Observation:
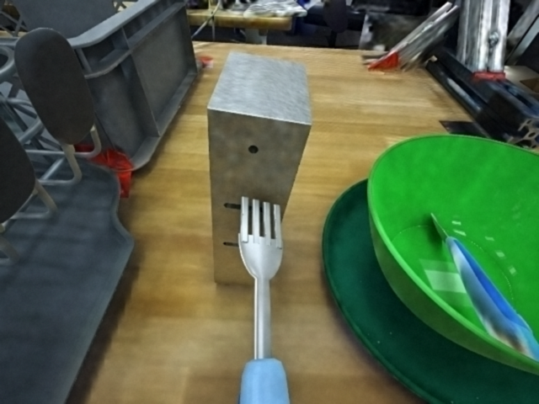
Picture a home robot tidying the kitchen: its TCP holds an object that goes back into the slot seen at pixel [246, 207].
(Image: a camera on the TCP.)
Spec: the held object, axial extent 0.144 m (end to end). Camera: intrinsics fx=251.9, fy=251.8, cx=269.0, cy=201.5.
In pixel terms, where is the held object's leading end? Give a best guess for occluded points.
(261, 201)
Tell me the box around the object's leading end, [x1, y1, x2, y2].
[240, 195, 280, 206]
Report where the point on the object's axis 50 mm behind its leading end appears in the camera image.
(262, 337)
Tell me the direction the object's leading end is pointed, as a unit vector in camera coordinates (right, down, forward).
[-0.03, -0.86, 0.52]
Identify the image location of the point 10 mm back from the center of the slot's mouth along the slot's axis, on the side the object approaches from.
(243, 225)
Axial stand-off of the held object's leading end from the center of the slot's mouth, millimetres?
3.9 mm
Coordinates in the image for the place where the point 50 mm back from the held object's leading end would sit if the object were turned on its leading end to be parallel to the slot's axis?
(248, 332)
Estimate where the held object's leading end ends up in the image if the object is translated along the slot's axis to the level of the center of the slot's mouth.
(261, 194)
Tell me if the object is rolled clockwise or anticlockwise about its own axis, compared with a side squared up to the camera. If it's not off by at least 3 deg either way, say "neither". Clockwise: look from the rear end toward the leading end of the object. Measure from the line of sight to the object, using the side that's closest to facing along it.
Clockwise
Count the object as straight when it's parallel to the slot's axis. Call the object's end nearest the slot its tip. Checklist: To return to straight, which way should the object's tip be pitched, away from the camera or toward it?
The tip should be pitched 10° away from the camera.
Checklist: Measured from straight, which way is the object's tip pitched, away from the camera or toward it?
The tip is pitched 10° toward the camera.
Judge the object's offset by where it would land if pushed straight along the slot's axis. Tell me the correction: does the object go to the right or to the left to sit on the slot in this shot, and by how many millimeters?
To the left, 6.1 millimeters
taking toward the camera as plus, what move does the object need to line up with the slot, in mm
-10.4 mm
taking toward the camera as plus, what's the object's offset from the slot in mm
+10.4 mm
